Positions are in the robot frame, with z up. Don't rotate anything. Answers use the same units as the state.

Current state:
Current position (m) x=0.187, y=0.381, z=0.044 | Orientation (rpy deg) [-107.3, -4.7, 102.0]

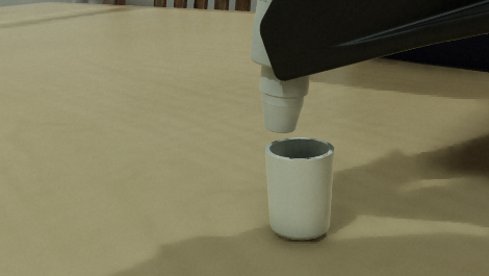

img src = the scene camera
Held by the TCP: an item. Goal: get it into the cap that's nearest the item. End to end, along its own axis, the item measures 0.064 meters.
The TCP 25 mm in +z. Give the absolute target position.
x=0.187, y=0.381, z=0.069

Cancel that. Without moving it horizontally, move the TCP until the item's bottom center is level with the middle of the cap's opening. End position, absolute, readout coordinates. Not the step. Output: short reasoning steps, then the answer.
Now at x=0.187, y=0.381, z=0.044
Move by x=0.000, y=0.000, z=-0.004
x: 0.187 + 0.000 = 0.187
y: 0.381 + 0.000 = 0.381
z: 0.044 - 0.004 = 0.040
Answer: x=0.187, y=0.381, z=0.040
